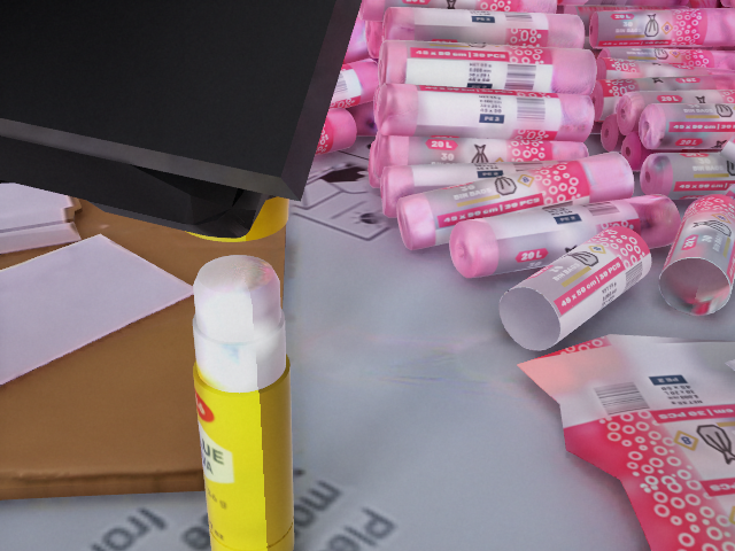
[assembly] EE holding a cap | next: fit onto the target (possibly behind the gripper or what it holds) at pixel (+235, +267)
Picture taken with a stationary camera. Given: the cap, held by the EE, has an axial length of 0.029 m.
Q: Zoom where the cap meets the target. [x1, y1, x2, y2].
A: [130, 170, 300, 340]
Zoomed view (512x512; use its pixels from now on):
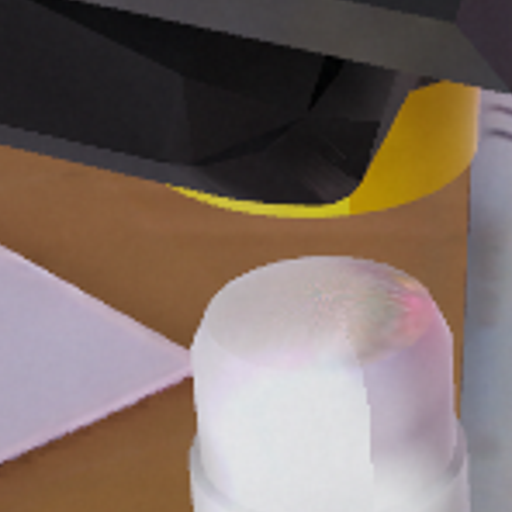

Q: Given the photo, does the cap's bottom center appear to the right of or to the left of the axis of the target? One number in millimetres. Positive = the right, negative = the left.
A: 0

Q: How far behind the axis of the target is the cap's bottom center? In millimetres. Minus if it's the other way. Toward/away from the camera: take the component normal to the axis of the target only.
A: 0

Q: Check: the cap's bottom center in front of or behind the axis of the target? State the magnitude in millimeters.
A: 0 mm

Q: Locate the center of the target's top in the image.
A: [319, 294]

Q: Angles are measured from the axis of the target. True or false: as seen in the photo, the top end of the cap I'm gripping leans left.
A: False

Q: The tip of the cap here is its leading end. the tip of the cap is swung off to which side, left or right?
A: left

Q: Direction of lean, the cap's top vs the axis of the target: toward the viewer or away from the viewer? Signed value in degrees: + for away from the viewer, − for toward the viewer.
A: -2

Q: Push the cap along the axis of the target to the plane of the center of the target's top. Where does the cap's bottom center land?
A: [317, 295]

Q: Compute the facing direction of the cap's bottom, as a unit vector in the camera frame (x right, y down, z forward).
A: [-0.08, 0.85, 0.52]

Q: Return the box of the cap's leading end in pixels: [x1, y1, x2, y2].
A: [132, 61, 477, 216]

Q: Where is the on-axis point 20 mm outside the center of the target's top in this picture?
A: [304, 61]

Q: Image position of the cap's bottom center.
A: [307, 134]

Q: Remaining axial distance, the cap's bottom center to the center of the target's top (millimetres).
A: 14 mm
